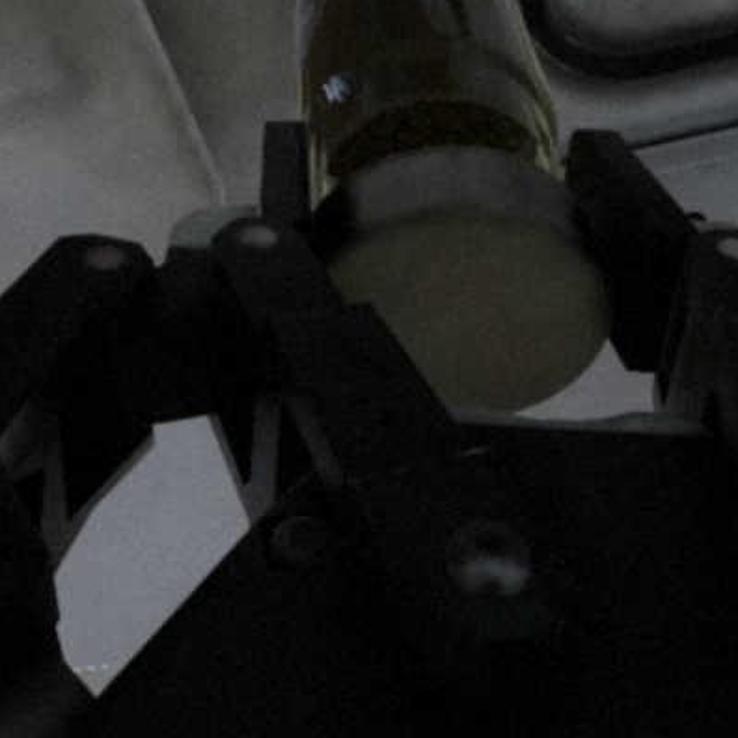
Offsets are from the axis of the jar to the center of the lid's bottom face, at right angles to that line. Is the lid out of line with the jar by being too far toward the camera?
No
